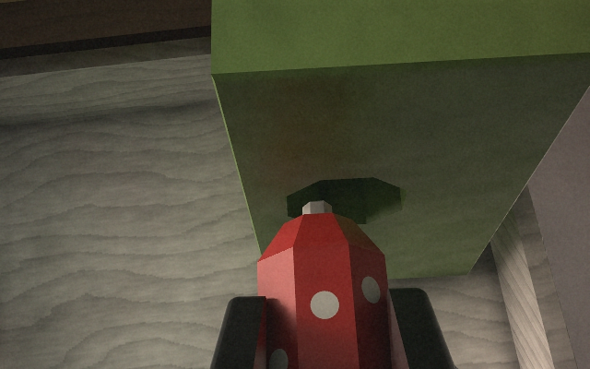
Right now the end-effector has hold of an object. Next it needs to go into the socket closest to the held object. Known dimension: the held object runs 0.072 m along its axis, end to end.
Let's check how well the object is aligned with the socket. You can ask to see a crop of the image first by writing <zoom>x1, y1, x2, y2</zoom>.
<zoom>160, 79, 450, 369</zoom>
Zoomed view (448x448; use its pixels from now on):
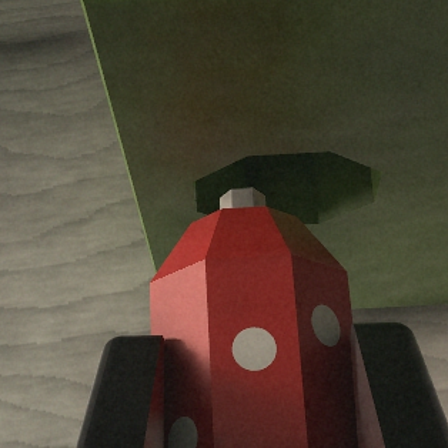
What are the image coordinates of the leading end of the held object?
(242, 195)
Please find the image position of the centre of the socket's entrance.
(286, 192)
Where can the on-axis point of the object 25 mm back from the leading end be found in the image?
(256, 403)
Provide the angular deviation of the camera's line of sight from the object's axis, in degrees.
66°
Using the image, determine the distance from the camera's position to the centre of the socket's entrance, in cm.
13.0 cm
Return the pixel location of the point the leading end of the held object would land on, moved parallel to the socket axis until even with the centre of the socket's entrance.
(241, 184)
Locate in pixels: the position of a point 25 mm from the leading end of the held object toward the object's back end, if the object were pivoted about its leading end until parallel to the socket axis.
(254, 404)
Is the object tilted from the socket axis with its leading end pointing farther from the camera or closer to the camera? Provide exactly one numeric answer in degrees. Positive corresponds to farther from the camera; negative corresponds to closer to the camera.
1
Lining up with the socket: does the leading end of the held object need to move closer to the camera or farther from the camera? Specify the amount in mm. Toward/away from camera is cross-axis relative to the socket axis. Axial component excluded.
farther, 3 mm
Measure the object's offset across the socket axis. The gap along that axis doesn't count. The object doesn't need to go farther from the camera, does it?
Yes, it does.
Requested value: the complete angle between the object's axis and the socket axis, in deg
2°
